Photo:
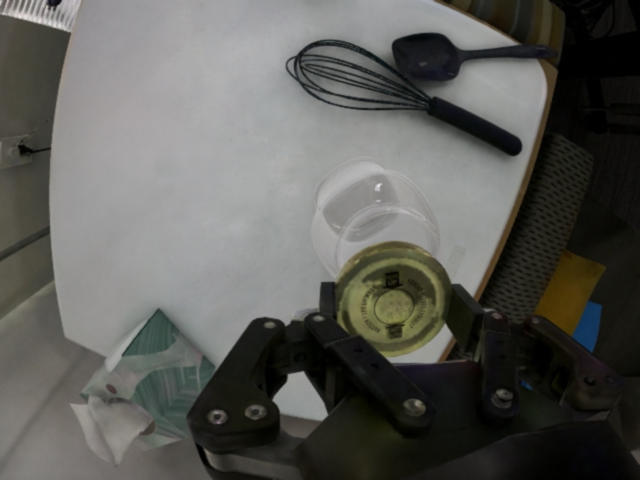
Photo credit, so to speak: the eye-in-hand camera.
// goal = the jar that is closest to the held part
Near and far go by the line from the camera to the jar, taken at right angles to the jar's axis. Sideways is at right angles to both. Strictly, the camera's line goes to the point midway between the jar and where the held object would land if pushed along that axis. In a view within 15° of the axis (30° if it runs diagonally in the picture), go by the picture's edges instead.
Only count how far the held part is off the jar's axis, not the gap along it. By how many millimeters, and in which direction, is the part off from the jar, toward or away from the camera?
16.0 mm away from the camera
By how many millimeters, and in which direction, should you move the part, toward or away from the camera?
16.0 mm toward the camera
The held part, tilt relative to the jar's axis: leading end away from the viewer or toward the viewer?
Away
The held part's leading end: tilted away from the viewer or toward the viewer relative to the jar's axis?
Away
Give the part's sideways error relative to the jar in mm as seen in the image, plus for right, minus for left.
-9.1 mm
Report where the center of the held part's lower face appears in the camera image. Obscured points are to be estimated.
[390, 298]
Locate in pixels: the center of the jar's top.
[392, 263]
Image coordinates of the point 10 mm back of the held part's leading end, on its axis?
[393, 306]
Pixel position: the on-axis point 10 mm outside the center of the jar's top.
[396, 270]
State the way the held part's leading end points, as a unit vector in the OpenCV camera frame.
[0.03, -0.27, 0.96]
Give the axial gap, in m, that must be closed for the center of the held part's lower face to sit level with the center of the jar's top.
0.0063 m
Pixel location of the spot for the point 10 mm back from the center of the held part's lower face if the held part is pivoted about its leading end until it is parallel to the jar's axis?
[394, 308]
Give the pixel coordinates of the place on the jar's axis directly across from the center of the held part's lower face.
[395, 267]
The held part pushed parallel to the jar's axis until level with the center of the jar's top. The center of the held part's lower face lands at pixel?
[388, 292]
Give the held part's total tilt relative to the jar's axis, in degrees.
4°
